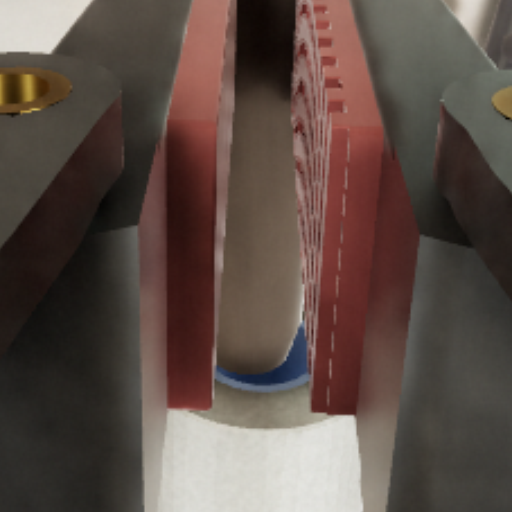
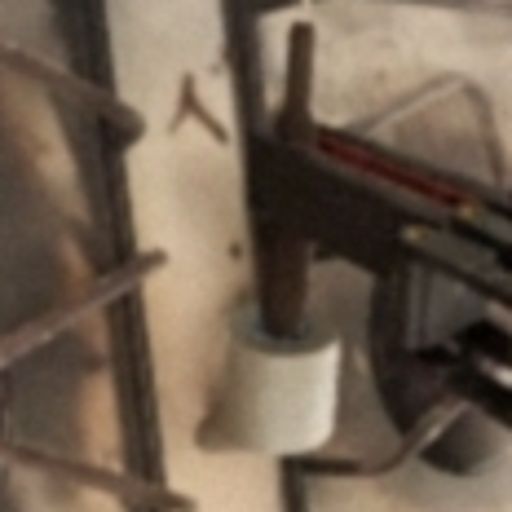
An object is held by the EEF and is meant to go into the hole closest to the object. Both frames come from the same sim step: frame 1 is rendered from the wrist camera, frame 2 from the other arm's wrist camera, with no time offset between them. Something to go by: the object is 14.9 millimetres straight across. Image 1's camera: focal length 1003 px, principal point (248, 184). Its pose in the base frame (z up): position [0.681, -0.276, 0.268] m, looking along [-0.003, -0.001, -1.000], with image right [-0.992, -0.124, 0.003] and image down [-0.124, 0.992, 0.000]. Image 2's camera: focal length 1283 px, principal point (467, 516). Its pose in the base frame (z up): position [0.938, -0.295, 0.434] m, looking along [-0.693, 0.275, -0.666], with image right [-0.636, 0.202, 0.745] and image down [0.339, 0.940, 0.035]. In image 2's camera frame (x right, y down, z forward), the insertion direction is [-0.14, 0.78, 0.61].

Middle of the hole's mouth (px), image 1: (260, 347)
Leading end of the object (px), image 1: (246, 353)
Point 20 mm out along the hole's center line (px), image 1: (267, 231)
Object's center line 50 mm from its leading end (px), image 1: (265, 25)
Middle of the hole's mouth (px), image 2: (283, 327)
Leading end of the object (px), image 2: (282, 330)
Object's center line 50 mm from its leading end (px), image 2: (292, 180)
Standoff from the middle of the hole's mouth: 0.3 mm
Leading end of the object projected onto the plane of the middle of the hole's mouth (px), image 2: (282, 331)
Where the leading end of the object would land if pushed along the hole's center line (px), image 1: (246, 354)

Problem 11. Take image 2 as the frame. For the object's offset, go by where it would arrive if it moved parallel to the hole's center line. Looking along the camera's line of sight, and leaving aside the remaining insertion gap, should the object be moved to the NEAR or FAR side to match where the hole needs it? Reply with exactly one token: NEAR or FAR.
FAR

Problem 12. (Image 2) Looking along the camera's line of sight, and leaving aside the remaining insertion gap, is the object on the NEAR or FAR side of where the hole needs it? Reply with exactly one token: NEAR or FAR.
NEAR

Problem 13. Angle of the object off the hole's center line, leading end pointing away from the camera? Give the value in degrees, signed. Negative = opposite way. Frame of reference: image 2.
0.4

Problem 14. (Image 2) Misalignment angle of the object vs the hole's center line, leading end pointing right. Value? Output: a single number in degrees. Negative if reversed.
-0.6
